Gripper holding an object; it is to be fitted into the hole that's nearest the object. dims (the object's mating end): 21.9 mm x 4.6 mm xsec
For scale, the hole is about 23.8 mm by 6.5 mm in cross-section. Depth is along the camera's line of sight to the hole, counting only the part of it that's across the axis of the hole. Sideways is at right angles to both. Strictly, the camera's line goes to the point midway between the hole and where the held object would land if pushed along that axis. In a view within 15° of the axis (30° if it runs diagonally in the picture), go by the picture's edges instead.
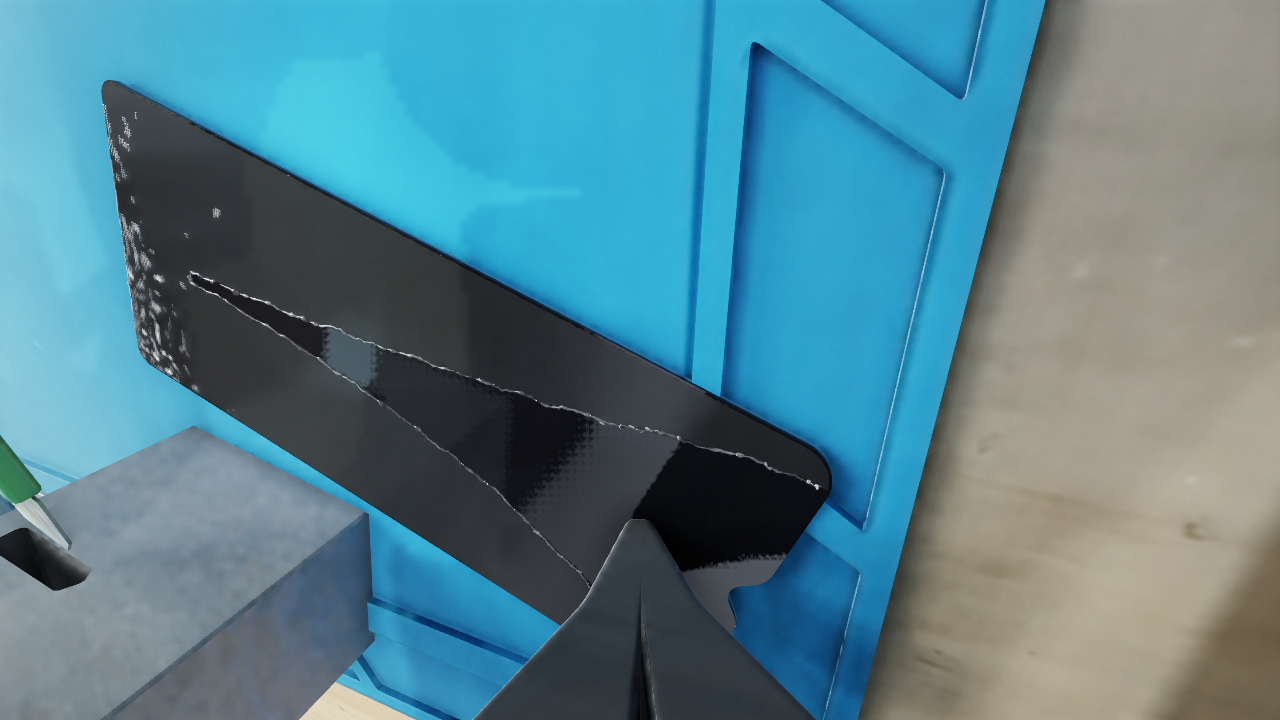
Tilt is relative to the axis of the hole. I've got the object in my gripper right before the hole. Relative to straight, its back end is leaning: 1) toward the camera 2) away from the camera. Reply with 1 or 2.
1

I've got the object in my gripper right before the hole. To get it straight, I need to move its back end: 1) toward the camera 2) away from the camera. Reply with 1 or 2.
2

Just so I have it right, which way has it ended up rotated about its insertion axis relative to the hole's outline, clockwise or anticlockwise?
Clockwise

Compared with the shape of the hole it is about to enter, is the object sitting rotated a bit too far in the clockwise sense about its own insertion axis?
Yes

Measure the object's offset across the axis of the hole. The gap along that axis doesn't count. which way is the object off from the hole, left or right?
right

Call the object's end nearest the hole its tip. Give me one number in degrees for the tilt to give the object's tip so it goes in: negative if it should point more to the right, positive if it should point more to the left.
+9°

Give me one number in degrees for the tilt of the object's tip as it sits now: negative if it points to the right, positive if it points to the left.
-9°
